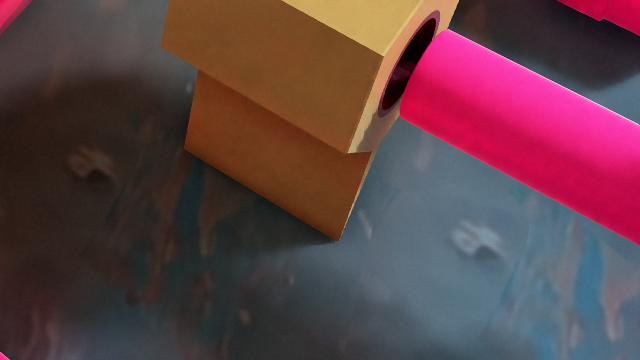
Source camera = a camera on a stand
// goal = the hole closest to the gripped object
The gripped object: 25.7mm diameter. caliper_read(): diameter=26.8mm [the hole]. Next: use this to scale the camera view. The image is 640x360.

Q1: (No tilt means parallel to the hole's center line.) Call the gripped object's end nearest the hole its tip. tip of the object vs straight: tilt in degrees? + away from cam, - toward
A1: +1.9°
